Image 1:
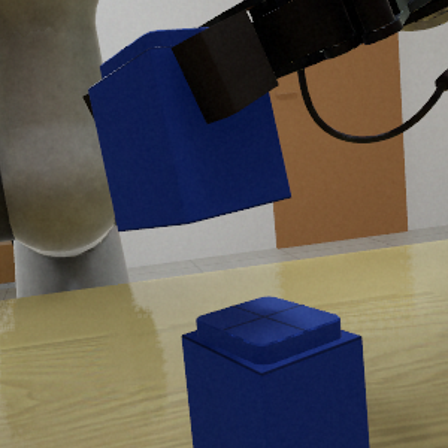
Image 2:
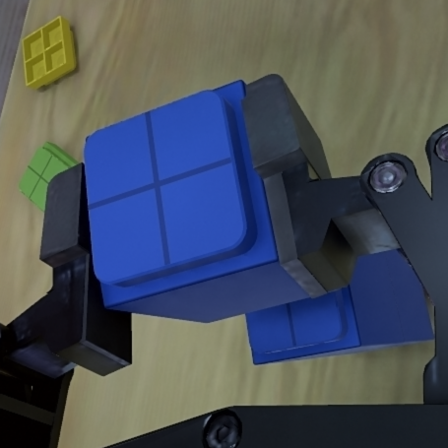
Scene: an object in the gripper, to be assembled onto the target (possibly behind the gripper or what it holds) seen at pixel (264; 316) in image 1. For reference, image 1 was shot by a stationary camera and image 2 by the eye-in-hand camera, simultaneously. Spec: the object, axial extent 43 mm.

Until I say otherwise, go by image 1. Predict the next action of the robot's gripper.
Swing the object's rear end 7° right and 6° towards the camera, pivoting on its leading end. Twist it 3° clockwise, as seen from its rear end. Move the object 1.3 cm right. Then push it straight on.
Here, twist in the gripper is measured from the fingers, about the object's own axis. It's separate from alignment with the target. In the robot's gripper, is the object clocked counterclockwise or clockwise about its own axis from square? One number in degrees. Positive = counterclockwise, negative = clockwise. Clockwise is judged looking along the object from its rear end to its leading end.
-6
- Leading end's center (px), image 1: [200, 215]
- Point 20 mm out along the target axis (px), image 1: [258, 238]
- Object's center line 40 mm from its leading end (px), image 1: [167, 59]
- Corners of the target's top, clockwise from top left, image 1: [189, 316], [268, 293], [347, 316], [260, 346]
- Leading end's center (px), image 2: [257, 236]
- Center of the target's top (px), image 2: [286, 295]
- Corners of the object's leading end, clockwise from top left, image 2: [184, 190], [309, 150], [342, 289], [204, 324]
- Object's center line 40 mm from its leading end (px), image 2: [167, 189]
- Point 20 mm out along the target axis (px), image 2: [247, 291]
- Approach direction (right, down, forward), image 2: [0.48, 0.20, 0.85]
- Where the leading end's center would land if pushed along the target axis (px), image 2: [308, 248]
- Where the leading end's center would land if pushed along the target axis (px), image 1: [211, 318]
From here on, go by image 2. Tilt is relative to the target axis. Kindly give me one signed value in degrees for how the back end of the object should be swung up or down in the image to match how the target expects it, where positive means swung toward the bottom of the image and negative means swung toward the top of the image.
+5°
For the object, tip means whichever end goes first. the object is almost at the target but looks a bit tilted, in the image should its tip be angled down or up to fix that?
its tip should be angled up.
